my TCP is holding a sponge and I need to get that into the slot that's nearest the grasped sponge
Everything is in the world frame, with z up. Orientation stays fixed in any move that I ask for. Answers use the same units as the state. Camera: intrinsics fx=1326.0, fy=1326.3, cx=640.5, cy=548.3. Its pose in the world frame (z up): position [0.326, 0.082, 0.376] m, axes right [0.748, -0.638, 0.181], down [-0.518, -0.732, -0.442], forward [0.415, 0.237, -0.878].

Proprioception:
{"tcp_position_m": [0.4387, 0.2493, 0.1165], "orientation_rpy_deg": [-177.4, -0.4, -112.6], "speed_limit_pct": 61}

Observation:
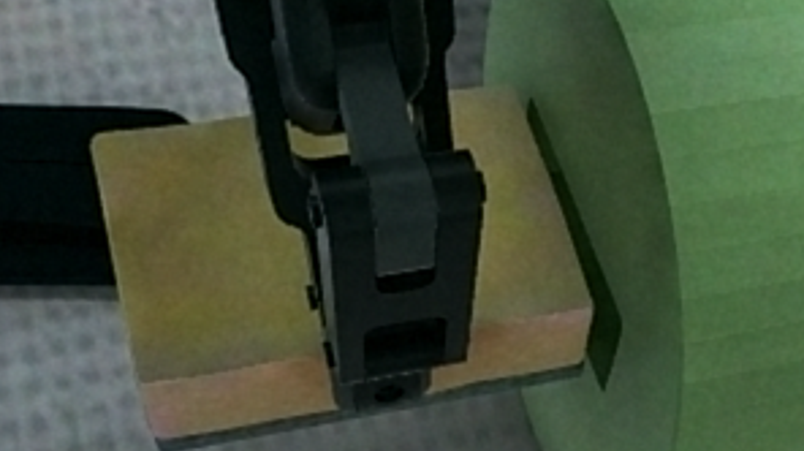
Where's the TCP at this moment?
[0.4387, 0.2493, 0.1165]
